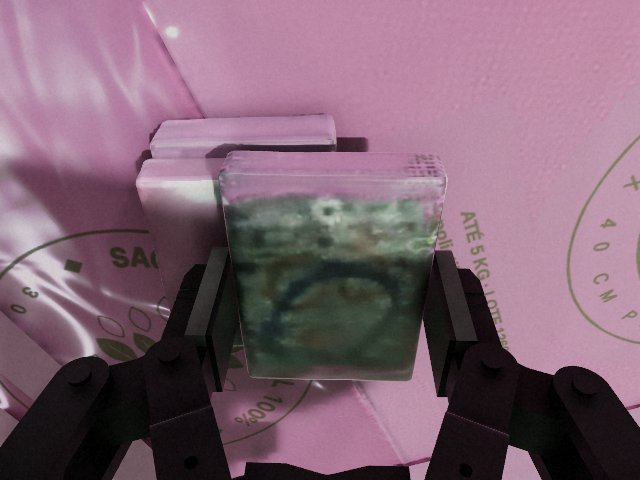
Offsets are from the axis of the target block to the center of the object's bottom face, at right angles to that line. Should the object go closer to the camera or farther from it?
Farther
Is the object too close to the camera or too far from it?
Too close
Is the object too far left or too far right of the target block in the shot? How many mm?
Right, 25 mm
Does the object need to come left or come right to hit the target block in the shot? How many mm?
Left, 25 mm
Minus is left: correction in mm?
-25 mm
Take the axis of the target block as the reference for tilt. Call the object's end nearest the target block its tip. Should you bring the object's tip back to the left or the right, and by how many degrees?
The left, 4°
